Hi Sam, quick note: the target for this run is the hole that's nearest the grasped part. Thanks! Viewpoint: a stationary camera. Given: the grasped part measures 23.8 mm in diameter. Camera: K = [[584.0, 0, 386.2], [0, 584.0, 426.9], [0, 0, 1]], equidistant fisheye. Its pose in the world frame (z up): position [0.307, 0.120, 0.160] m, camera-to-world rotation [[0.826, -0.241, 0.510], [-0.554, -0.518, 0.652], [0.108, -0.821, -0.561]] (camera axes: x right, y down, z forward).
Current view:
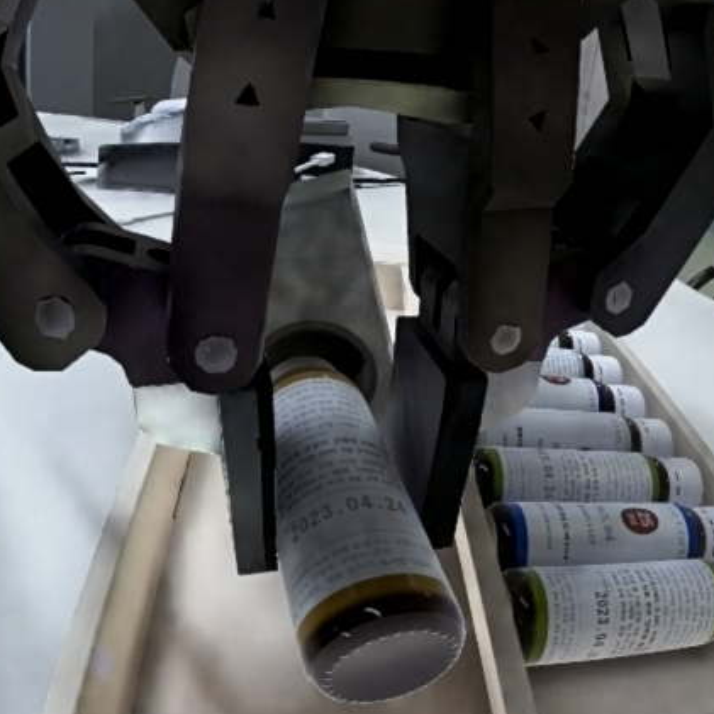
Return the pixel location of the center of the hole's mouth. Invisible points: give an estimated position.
(313, 378)

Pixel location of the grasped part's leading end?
(302, 391)

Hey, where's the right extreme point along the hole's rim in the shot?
(367, 384)

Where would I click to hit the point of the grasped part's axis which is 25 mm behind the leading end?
(323, 461)

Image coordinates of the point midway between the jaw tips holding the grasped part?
(332, 524)

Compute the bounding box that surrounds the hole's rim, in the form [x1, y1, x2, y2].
[258, 328, 368, 424]

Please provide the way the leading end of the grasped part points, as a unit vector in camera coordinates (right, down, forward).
[-0.28, -0.58, 0.77]

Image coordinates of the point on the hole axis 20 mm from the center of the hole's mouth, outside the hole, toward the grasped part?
(308, 429)

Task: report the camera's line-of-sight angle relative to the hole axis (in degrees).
30

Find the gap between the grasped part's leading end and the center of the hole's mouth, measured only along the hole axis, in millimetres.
2.1

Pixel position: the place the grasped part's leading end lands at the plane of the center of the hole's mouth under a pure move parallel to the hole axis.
(302, 386)

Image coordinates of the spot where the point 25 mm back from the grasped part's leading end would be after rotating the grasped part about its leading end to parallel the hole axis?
(294, 459)

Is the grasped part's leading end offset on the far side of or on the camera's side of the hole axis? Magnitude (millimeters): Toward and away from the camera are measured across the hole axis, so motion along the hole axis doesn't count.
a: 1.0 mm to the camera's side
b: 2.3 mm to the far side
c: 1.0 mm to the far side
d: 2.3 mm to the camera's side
b

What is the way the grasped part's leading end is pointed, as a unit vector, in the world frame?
[0.30, 0.95, 0.02]

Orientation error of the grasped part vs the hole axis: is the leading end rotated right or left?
Left

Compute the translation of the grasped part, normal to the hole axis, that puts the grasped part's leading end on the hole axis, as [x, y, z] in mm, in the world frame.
[1.9, -1.1, 2.2]

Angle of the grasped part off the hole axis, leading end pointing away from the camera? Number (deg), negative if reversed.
0

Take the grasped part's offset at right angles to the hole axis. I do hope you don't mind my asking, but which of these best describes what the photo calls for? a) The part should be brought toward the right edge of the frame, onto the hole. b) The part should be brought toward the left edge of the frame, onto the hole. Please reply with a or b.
a

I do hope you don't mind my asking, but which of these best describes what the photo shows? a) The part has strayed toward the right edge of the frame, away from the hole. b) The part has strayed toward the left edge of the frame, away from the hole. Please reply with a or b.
b
